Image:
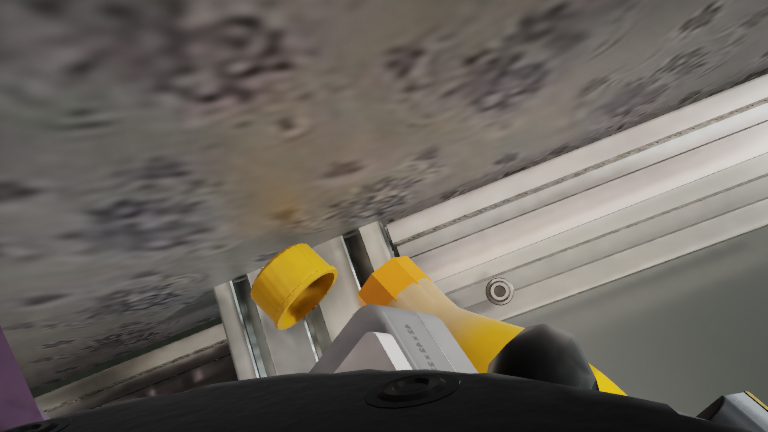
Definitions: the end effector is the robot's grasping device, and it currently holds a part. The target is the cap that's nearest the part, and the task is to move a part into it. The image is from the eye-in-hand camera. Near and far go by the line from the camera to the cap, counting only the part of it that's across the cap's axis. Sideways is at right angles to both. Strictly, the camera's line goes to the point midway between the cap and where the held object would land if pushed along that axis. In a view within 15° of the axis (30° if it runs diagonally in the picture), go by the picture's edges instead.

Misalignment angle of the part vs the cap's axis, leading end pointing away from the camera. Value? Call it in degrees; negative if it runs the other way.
9

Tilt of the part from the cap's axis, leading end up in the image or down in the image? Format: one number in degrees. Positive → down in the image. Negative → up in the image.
-5

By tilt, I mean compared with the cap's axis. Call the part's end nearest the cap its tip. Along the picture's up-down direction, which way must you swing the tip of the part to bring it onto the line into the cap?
Downward

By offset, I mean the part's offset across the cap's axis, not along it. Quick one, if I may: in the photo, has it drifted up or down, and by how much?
Up, 26 mm
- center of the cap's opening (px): (308, 299)
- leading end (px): (382, 280)
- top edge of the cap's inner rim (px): (333, 273)
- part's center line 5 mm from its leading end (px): (391, 289)
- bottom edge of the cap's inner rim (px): (282, 326)
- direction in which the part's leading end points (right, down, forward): [-0.64, -0.64, 0.43]
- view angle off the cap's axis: 74 degrees
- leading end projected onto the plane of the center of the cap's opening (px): (353, 252)
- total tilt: 10 degrees
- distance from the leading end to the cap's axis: 26 mm
